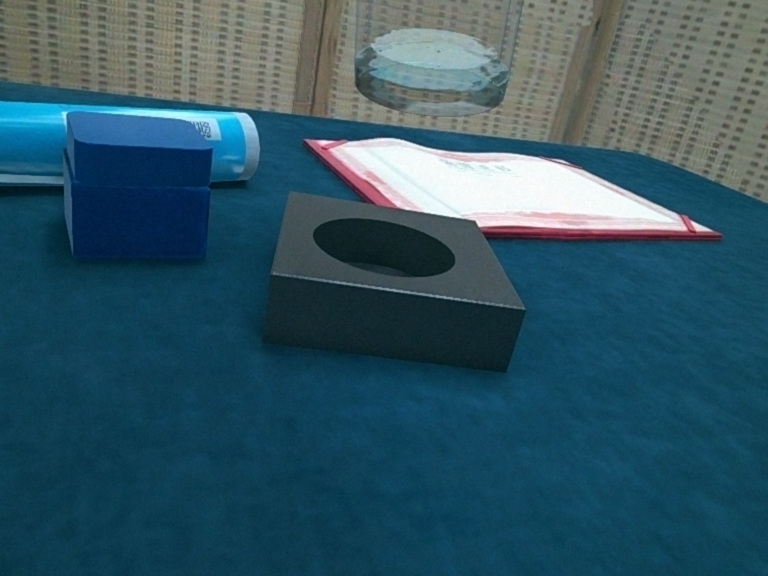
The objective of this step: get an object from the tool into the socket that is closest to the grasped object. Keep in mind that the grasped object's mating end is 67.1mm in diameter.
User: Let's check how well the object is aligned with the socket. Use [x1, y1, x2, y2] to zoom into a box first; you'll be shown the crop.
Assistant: [240, 0, 660, 420]
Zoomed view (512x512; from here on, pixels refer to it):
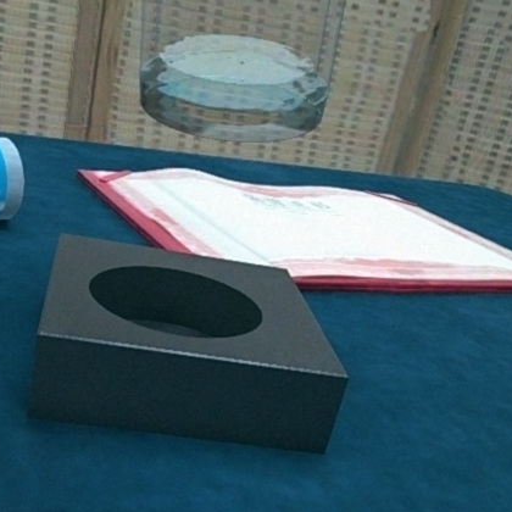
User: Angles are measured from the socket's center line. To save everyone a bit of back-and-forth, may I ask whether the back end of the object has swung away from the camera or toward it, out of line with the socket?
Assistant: Toward
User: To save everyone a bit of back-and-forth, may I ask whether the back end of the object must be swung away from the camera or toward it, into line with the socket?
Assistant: Away
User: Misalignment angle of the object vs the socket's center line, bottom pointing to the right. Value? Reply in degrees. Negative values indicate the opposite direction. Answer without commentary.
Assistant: 5
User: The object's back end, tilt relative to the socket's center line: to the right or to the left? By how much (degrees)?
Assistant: Left, 5 deg
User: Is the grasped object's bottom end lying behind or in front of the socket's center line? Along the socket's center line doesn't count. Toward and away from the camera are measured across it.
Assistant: Behind
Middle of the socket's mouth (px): (176, 298)
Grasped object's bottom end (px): (230, 106)
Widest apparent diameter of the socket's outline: 177 px
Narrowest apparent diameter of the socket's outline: 64 px
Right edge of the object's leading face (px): (322, 116)
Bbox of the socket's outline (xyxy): [88, 266, 262, 338]
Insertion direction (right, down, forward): [-0.18, 0.89, 0.42]
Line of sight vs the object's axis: 70 deg
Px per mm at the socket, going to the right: 2.5
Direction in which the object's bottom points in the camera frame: [-0.07, 0.79, 0.61]
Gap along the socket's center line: 75.1 mm
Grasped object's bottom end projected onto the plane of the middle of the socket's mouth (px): (190, 296)
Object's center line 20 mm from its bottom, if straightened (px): (243, 48)
